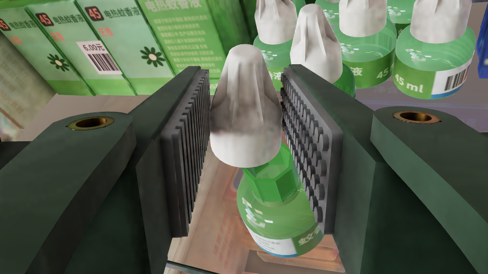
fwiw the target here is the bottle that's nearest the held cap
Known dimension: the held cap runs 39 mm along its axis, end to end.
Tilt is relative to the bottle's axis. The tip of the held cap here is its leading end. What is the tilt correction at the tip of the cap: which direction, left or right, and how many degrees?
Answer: Right, 15°
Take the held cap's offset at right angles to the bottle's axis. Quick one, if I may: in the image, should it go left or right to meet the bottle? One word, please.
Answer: right
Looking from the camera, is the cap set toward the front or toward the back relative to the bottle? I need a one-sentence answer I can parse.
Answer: It is set toward the back.
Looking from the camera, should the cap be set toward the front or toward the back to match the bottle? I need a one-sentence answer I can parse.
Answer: It should be set toward the front.
